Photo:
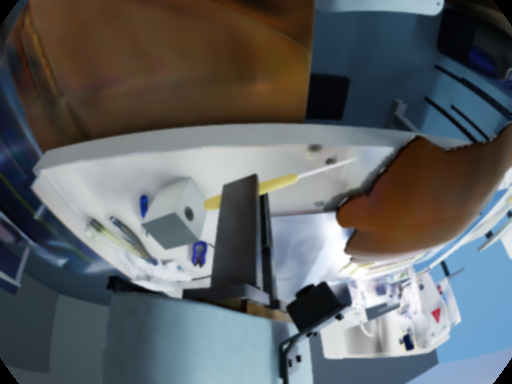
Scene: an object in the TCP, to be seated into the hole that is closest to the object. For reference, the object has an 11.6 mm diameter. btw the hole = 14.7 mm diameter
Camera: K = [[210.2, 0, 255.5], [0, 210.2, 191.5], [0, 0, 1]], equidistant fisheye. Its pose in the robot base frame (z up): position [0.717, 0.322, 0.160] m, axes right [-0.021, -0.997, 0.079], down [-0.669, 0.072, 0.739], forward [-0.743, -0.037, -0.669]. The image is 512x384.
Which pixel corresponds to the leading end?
(205, 206)
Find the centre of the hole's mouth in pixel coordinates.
(189, 213)
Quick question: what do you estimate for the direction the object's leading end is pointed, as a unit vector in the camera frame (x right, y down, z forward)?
[-0.90, 0.28, 0.32]
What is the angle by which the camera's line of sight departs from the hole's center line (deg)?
57.3°
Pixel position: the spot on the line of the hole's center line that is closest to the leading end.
(207, 207)
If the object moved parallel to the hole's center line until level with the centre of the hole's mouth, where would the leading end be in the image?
(187, 212)
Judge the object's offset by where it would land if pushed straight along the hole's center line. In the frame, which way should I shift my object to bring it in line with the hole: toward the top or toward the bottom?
bottom
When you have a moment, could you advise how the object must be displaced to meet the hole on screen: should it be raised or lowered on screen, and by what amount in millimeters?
Lowered, 1.8 mm
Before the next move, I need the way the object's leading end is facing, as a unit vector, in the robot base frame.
[-0.41, 0.91, -0.07]
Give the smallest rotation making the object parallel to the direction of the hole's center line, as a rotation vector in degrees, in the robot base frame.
[4, 2, -3]
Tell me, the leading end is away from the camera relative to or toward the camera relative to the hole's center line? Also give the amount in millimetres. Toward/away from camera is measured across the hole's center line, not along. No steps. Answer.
toward, 3.0 mm
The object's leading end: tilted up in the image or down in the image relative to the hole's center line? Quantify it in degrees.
up, 1.0°
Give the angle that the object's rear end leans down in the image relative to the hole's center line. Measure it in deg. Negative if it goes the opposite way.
1.0
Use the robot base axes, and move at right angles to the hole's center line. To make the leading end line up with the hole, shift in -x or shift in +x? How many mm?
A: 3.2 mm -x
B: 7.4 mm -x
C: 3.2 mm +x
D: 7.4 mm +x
A
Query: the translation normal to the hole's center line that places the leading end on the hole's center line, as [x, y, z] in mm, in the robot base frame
[-3.2, -1.2, -0.8]
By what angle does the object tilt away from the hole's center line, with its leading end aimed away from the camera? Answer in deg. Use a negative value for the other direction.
5.0
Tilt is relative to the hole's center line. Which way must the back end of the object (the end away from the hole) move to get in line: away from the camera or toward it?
Away from the camera
